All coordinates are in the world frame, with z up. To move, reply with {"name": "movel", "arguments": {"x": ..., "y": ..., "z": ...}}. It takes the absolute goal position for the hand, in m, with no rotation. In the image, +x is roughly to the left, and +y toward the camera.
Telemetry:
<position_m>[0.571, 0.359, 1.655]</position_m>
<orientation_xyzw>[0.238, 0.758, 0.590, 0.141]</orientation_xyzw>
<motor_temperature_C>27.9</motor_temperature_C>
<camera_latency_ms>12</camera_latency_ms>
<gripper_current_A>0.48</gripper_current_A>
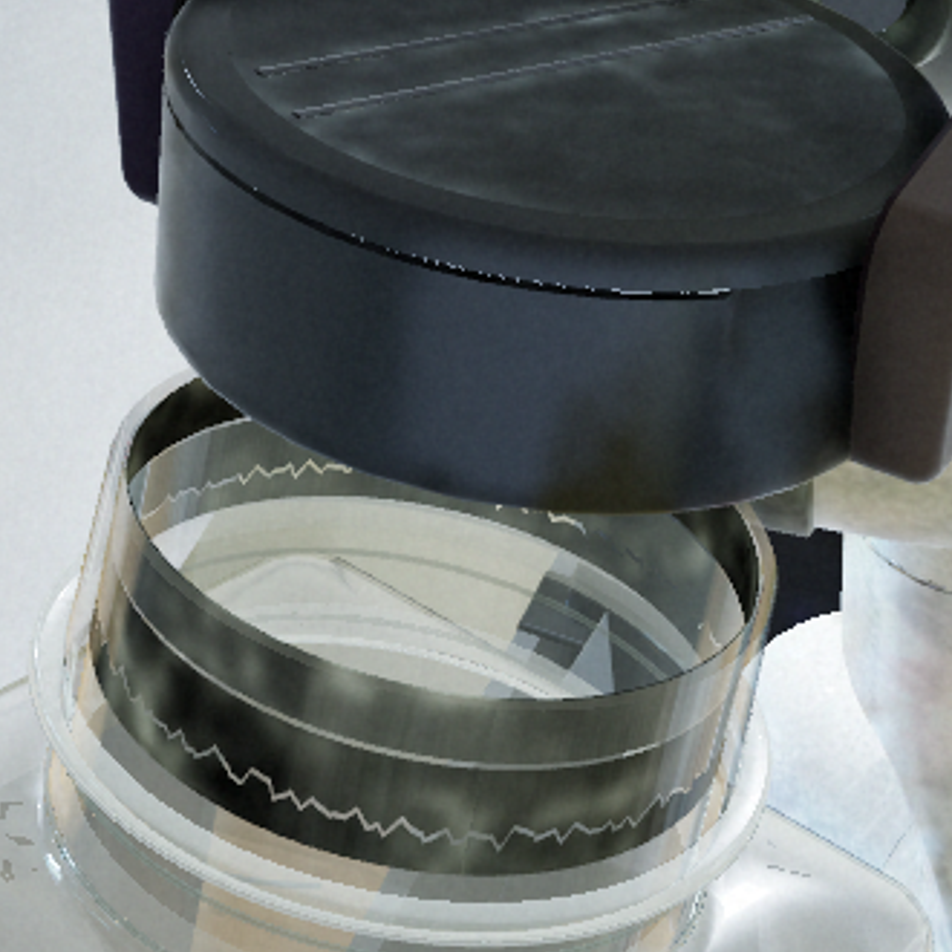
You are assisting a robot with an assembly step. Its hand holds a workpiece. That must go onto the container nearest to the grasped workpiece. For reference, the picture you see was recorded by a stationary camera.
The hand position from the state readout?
[0.571, 0.359, 1.655]
